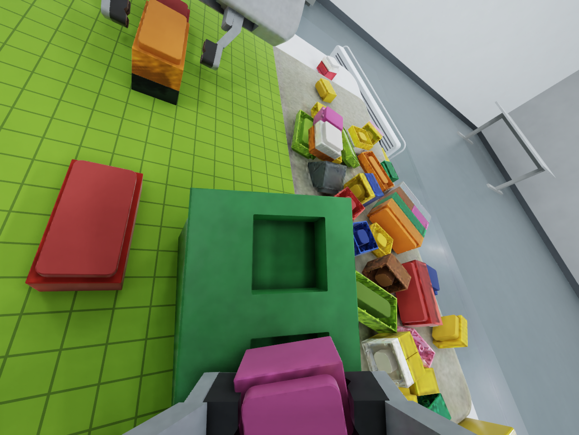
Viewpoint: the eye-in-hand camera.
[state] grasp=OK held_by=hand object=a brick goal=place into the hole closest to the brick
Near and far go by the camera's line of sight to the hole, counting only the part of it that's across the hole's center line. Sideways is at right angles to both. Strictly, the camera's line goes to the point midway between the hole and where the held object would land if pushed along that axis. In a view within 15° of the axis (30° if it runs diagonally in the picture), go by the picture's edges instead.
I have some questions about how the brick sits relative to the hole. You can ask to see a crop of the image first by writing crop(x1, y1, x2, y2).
crop(210, 235, 410, 435)
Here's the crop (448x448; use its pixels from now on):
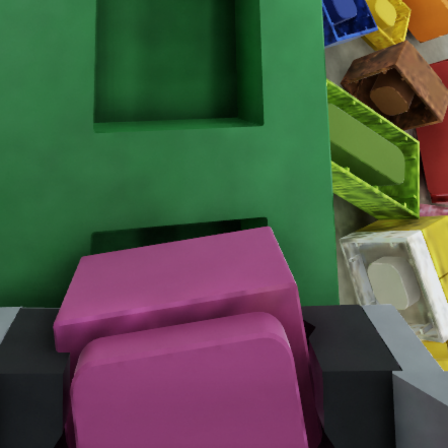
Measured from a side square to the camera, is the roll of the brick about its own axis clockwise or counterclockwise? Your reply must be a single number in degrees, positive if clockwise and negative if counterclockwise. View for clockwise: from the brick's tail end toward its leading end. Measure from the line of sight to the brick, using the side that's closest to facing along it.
-7
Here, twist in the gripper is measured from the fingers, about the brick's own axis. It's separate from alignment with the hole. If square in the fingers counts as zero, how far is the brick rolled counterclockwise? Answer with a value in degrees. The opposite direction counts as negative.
+8
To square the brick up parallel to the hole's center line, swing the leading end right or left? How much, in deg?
14° left
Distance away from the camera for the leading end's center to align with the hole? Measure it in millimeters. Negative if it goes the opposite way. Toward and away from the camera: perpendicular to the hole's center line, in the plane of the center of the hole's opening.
0
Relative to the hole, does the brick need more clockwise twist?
Yes.
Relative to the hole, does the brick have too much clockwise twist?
No.
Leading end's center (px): (190, 343)
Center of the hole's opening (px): (183, 325)
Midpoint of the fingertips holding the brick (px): (190, 351)
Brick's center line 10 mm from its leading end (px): (192, 387)
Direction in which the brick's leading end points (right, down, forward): [0.00, 0.12, 0.99]
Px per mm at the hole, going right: 6.2
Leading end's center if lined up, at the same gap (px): (192, 344)
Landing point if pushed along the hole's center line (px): (181, 325)
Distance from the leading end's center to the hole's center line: 0 mm
